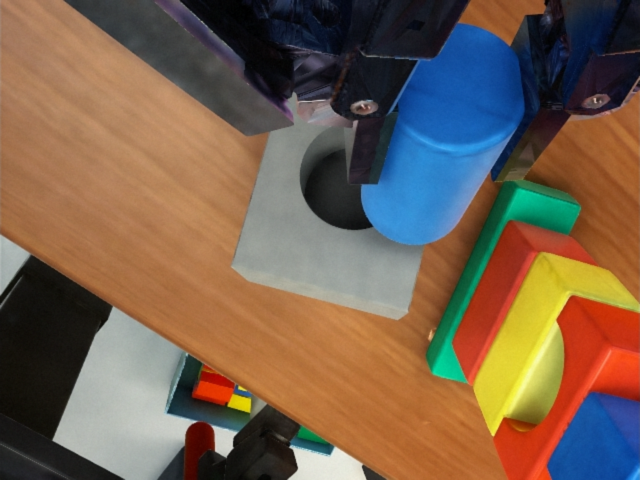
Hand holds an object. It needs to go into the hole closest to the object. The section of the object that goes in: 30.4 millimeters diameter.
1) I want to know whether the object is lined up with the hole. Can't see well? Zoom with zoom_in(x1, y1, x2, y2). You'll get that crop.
zoom_in(200, 0, 550, 350)
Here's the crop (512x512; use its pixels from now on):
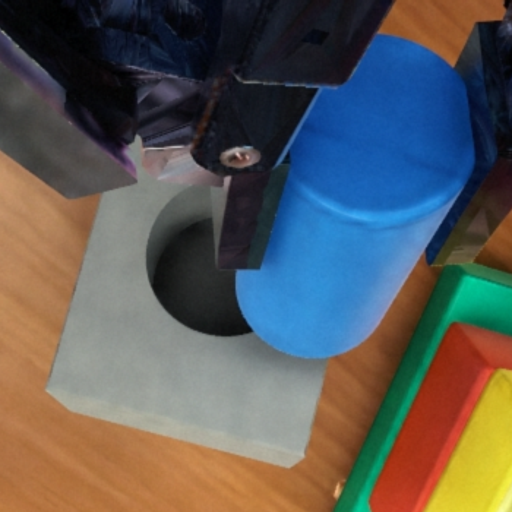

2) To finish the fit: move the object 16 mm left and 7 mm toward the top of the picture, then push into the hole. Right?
Not yet. Swing the object's back end 3 degrees left and 8 degrees toward the bottom of the picture, pivoting on its leading end. Then make that move, and slide it straight in.

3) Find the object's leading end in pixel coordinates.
(311, 285)

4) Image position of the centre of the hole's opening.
(226, 255)

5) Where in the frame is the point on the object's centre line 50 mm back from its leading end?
(362, 162)

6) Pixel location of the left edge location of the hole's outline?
(144, 256)

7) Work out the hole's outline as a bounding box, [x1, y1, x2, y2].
[146, 176, 307, 336]

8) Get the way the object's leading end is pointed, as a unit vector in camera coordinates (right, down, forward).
[-0.02, 0.30, 0.95]

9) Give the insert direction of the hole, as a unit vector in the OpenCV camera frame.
[0.03, 0.17, 0.99]

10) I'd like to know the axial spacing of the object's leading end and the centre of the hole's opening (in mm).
4 mm

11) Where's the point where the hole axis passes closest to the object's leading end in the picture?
(227, 250)

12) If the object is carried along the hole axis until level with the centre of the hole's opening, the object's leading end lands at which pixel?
(309, 289)
